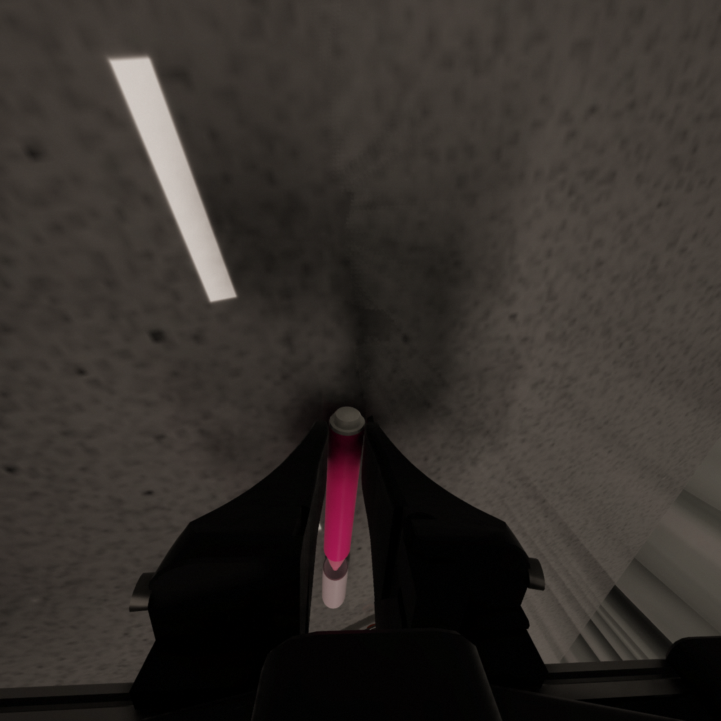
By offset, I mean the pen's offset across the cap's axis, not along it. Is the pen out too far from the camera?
No
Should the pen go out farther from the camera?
Yes
